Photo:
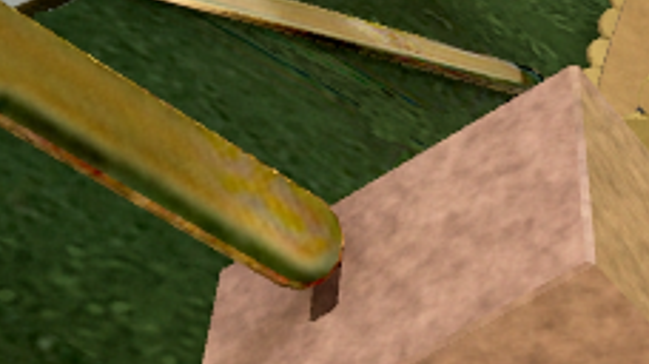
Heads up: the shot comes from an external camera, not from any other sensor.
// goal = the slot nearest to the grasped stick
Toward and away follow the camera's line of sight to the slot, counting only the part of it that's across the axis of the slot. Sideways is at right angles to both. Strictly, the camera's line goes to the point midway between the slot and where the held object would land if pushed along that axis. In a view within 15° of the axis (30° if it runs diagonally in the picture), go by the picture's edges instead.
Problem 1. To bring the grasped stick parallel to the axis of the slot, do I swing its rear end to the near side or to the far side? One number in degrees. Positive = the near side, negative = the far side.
8

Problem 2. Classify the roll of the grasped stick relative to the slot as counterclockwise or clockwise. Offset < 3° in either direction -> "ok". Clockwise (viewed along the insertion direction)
Clockwise

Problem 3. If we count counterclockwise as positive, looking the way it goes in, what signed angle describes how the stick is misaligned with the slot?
-27°

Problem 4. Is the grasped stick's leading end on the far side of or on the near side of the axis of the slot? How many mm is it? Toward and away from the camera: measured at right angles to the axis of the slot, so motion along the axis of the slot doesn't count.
Near side, 0.4 mm

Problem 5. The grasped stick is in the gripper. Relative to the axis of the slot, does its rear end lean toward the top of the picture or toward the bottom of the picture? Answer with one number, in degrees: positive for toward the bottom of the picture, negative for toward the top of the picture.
10

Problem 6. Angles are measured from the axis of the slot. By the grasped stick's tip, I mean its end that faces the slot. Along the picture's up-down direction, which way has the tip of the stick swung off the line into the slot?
Upward

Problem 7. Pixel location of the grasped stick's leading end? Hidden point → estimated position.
[337, 263]

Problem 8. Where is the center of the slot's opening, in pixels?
[327, 276]

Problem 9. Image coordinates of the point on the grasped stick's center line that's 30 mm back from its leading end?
[49, 92]

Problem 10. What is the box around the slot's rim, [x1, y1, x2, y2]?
[308, 234, 344, 321]

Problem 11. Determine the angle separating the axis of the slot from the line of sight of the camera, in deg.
62°

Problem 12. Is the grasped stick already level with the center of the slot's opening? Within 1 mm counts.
Yes

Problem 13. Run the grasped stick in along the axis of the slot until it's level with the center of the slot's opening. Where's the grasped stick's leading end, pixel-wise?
[339, 265]
